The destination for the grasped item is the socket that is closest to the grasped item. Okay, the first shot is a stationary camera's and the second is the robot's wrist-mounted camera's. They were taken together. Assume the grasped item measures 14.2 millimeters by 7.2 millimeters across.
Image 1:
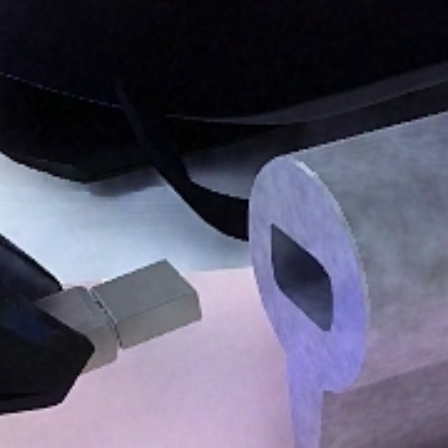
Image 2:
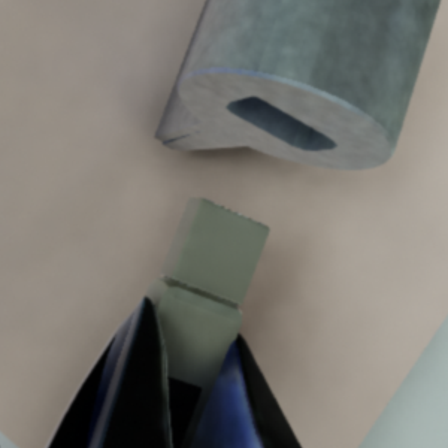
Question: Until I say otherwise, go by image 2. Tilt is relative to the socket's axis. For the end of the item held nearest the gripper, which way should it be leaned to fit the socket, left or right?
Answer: right
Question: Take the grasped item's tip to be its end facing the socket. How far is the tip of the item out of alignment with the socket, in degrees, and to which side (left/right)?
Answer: 2 degrees, right
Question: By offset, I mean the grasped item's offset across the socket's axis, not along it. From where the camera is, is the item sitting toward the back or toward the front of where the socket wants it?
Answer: front
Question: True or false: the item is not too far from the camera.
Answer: True
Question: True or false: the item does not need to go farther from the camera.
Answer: False
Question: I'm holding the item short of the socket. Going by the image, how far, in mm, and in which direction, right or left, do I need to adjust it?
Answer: 3.0 mm, right
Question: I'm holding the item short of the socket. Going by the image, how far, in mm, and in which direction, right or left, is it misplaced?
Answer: 3.0 mm, left
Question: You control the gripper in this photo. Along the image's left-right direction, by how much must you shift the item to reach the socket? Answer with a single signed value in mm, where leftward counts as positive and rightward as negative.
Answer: -3.0 mm
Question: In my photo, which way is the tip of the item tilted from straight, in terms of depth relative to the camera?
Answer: Toward the camera
